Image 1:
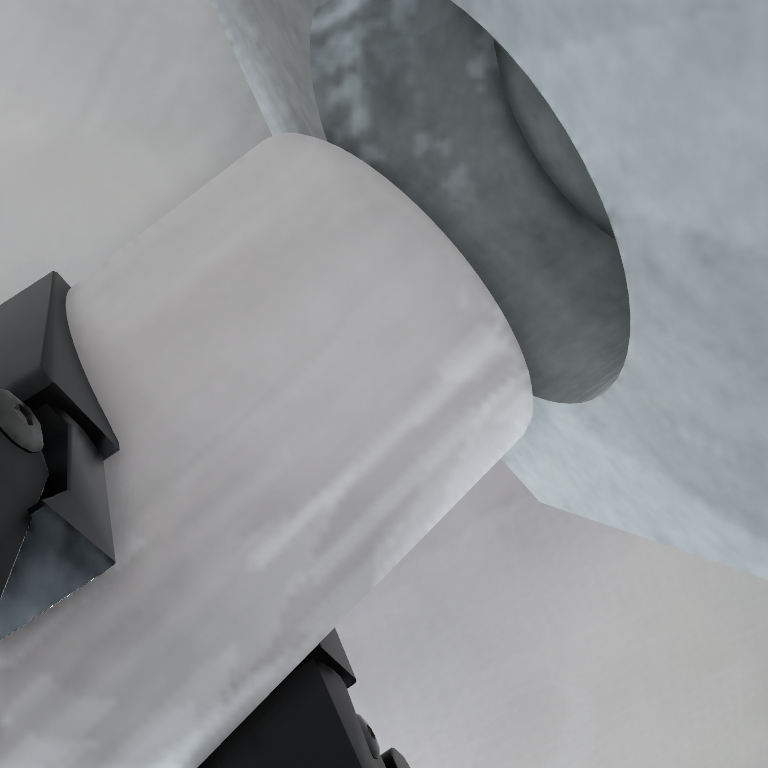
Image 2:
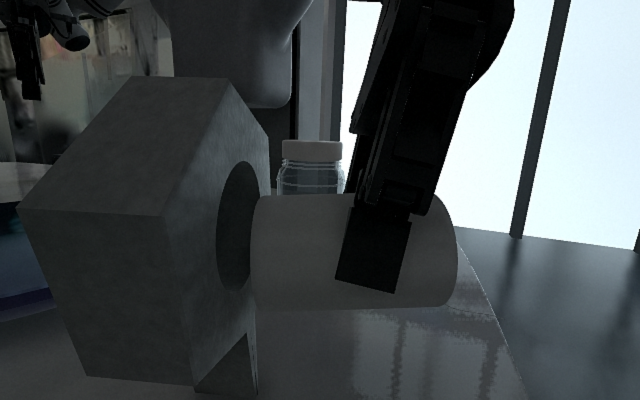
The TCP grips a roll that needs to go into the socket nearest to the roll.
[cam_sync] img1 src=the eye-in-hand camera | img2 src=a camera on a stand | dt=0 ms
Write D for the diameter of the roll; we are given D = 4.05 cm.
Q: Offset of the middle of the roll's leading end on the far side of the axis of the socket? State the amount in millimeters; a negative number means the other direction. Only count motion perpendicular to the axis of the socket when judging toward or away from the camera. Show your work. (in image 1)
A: Image 1: leading end at (393, 293), socket at (448, 214)
Image 2: leading end at (261, 252), socket at (243, 225)
Let g be the gap along the axis, d the offset away from image 1's camera, and s the offset downward in image 1
s ≈ 3.3 mm
In image 1 it looks 9.4 mm out along the axis: 0.91 g + 0.42 d - 0.01 s = 9.4
In image 2 it looks 9.0 mm across the axis (down is positive): 0.84 d - 0.54 s = 9.0
Solving: g = 4.4 mm, d = 12.8 mm
Answer: 12.8
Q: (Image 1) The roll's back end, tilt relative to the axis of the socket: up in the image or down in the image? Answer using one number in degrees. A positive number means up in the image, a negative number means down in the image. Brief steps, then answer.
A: Leading end at (393, 293)
30 mm back along its center line: (175, 487)
If it were straight, that would be at (154, 460)
The difference has a component of 33.5 px down in the image
At about 10.27 px/mm, that's 33.5 / 10.27 = 3.3 mm
Its back end leans asin(3.3 / 30) = 6° that way, so its leading end points up in the image
Answer: -6
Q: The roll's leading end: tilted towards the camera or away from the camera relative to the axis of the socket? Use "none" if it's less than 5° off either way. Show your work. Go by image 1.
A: If it were straight, the roll would be seen about 72° from end-on
It's seen about 70° from end-on
Its back end leans 72 - 70 = 2° towards the camera, so its leading end points away from the camera
Answer: none
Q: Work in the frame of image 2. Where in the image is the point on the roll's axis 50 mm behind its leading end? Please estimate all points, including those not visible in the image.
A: (400, 248)
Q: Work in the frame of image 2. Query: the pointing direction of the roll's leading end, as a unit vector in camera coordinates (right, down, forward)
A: [-1.00, 0.03, -0.02]
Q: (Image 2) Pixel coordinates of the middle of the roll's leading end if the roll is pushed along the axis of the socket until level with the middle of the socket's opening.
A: (249, 251)
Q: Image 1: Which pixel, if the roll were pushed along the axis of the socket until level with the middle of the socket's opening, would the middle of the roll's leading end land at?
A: (425, 271)
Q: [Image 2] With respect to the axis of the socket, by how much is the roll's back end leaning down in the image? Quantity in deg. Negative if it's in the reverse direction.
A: -5
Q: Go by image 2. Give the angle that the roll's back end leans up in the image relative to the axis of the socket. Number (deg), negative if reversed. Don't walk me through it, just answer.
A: 5
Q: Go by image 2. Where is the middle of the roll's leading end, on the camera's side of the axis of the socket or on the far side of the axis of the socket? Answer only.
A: far side
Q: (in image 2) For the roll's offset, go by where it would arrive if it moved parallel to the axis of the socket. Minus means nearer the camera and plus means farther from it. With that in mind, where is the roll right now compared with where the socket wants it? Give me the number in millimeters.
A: +10.1 mm
